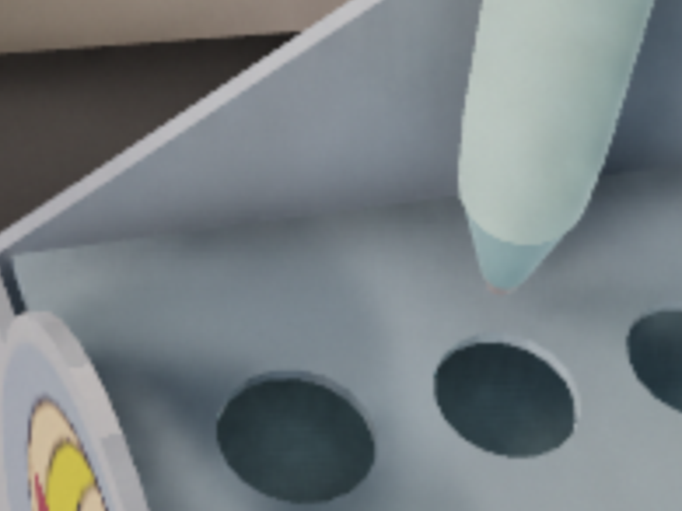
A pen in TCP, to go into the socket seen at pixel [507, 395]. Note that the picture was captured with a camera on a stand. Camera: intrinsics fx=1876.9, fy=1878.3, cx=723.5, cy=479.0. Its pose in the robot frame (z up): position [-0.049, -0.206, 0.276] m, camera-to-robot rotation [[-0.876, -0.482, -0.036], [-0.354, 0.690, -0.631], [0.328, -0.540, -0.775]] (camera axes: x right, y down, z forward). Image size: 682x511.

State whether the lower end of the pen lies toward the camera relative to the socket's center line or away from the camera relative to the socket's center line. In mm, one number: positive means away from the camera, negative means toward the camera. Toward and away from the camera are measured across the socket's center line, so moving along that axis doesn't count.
+7.5

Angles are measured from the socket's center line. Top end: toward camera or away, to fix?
away

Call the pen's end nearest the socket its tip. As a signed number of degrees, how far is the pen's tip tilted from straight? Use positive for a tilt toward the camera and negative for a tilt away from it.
-11°

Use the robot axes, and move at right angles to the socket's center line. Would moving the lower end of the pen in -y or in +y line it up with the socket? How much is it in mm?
+y, 6.8 mm

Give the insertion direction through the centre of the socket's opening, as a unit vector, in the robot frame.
[0.00, 0.00, -1.00]

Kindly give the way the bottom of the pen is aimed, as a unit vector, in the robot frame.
[-0.03, -0.20, -0.98]

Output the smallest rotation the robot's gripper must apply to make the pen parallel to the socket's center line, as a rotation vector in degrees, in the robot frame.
[12, -2, 0]
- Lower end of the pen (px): (500, 283)
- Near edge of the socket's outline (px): (485, 451)
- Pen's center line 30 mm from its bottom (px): (554, 52)
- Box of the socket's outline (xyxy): [434, 335, 580, 457]
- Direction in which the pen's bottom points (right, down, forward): [-0.22, 0.41, 0.89]
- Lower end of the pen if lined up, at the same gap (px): (518, 369)
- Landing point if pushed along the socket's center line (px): (490, 310)
